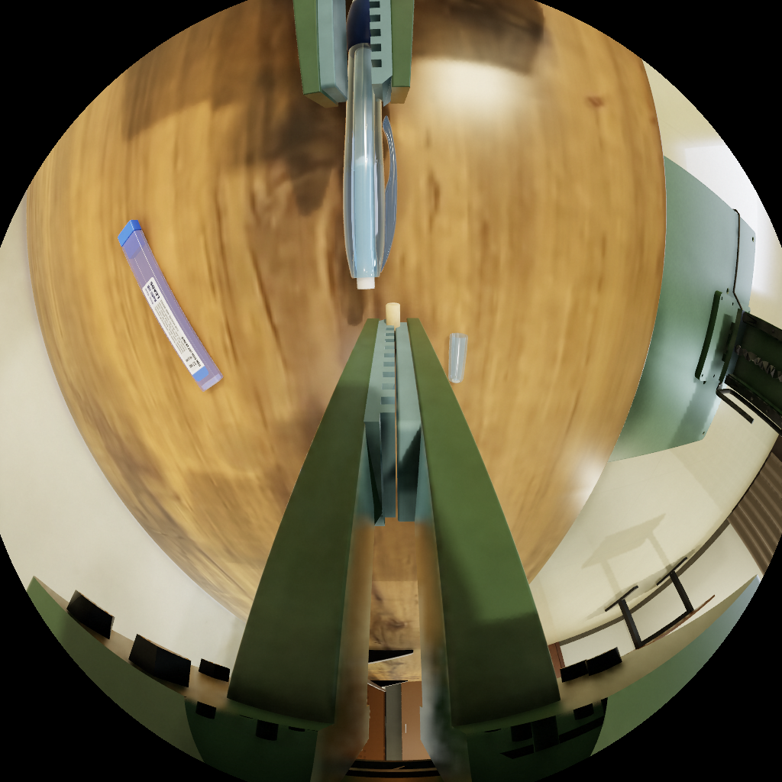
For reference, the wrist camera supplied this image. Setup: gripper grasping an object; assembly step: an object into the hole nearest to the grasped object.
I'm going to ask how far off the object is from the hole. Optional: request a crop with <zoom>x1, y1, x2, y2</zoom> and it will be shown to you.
<zoom>330, 240, 450, 360</zoom>
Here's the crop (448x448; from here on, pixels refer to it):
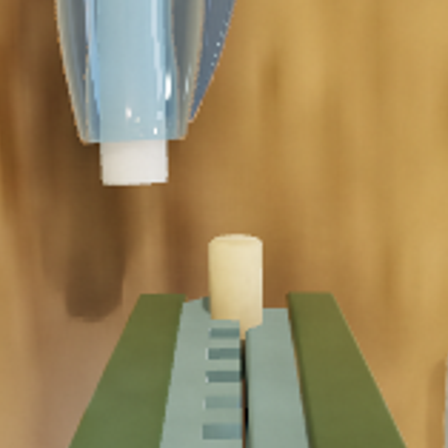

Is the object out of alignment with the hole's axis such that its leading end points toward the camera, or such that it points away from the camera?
toward

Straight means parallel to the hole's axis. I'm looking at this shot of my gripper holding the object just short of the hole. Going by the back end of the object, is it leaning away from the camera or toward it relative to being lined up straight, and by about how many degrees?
Away from the camera, 6°
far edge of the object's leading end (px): (234, 234)
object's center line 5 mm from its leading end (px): (236, 310)
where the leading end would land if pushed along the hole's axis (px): (234, 179)
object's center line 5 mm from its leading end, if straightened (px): (236, 312)
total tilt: 6°
